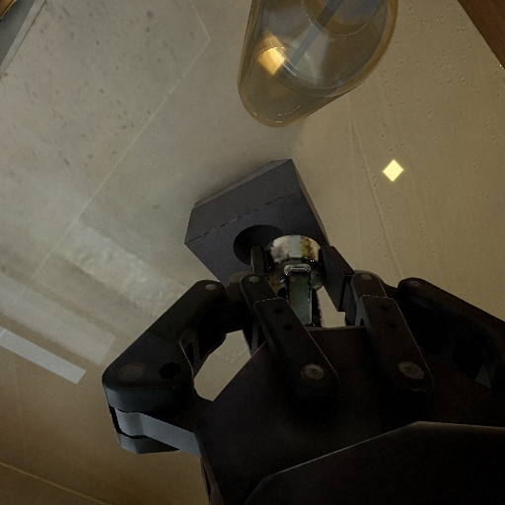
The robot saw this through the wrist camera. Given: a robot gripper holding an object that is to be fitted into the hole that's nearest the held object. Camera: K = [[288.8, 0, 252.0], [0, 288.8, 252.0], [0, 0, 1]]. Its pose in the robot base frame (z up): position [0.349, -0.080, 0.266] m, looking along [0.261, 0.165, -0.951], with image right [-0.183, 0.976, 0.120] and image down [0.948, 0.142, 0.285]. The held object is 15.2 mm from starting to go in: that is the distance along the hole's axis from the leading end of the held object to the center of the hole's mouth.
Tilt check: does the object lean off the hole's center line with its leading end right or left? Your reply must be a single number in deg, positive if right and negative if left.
3
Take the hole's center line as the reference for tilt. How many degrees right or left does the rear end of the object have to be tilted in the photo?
3° right.
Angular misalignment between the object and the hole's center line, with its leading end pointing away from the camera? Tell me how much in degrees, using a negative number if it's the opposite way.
-4
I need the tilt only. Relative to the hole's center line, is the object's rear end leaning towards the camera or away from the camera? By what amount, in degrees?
4° away
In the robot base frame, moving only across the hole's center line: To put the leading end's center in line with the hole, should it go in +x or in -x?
+x
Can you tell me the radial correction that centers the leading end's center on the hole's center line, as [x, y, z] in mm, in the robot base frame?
[8.5, -15.8, -4.1]
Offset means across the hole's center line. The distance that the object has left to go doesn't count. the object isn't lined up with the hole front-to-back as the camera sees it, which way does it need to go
back, away from the camera
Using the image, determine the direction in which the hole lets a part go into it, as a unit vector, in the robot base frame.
[-0.43, 0.00, -0.90]
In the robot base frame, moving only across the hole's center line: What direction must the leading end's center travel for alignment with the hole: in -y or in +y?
-y
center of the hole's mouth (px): (261, 247)
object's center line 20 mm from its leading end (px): (294, 281)
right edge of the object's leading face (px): (321, 252)
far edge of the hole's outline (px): (264, 266)
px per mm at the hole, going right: 1.5
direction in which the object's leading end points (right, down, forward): [0.01, -0.72, 0.69]
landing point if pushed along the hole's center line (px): (288, 239)
